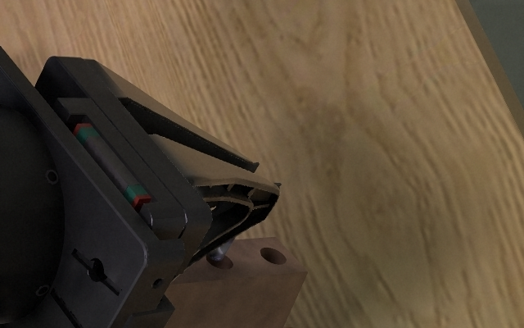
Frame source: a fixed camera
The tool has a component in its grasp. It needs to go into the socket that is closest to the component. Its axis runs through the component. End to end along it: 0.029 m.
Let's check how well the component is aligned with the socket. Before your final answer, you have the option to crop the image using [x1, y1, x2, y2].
[160, 200, 260, 300]
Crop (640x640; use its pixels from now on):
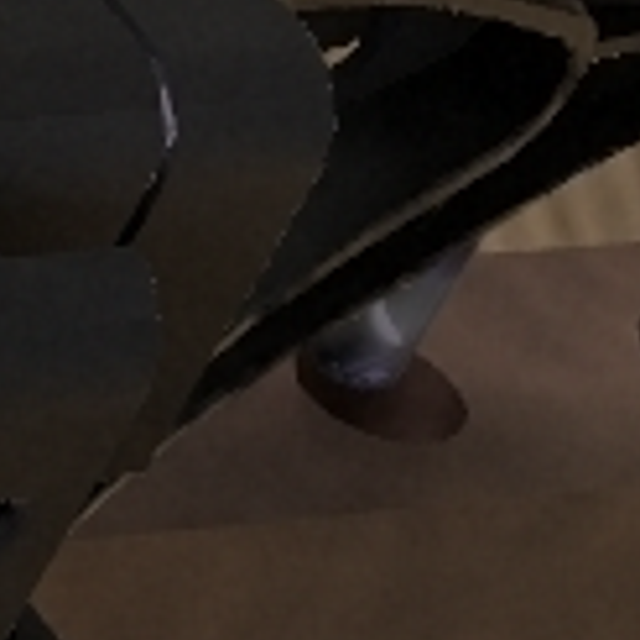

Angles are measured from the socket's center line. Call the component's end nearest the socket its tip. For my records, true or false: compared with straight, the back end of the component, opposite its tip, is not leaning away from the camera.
True

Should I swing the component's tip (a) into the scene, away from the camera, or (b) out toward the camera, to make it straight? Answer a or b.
b

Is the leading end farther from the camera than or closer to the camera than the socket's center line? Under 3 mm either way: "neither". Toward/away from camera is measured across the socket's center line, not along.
neither

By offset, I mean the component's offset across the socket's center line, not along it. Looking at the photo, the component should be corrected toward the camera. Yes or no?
No

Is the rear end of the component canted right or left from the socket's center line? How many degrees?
Right, 7.1 deg

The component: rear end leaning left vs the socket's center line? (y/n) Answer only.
No
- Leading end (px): (348, 358)
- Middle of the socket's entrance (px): (379, 386)
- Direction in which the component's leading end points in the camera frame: [-0.44, 0.73, 0.52]
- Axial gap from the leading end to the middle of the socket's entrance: 0.23 cm
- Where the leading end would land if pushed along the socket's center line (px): (334, 393)
